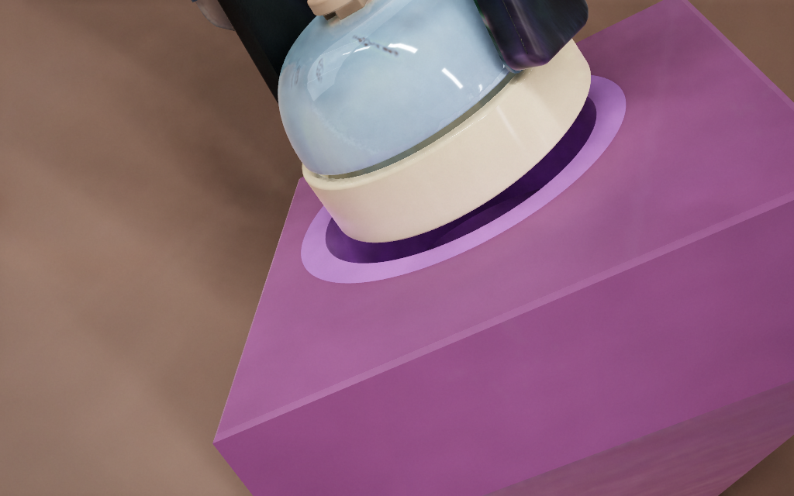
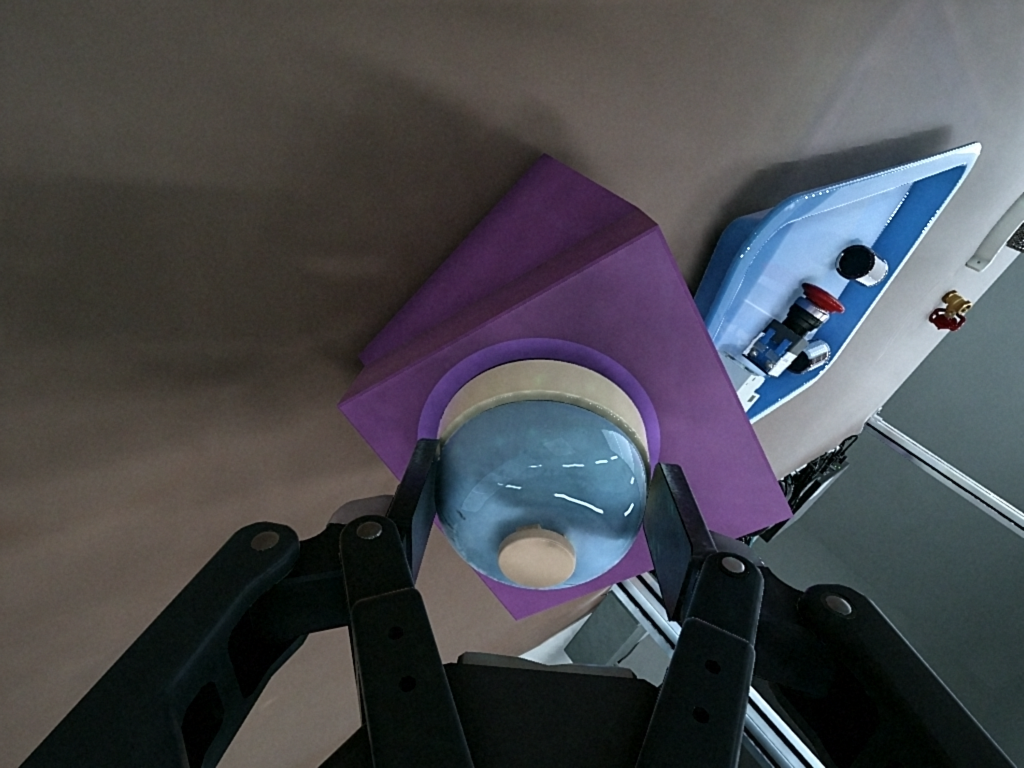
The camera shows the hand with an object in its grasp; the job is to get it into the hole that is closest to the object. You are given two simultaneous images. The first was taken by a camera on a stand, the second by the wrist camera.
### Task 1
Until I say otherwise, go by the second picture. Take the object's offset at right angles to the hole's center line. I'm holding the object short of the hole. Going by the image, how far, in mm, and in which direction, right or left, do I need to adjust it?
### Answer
1 mm, left

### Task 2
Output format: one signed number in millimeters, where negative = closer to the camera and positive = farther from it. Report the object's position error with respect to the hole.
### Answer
-4

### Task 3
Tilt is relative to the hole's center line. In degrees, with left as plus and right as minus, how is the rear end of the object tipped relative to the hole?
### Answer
+2°

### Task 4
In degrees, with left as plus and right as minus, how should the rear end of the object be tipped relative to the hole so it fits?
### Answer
-2°

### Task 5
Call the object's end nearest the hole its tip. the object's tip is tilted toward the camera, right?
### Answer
yes
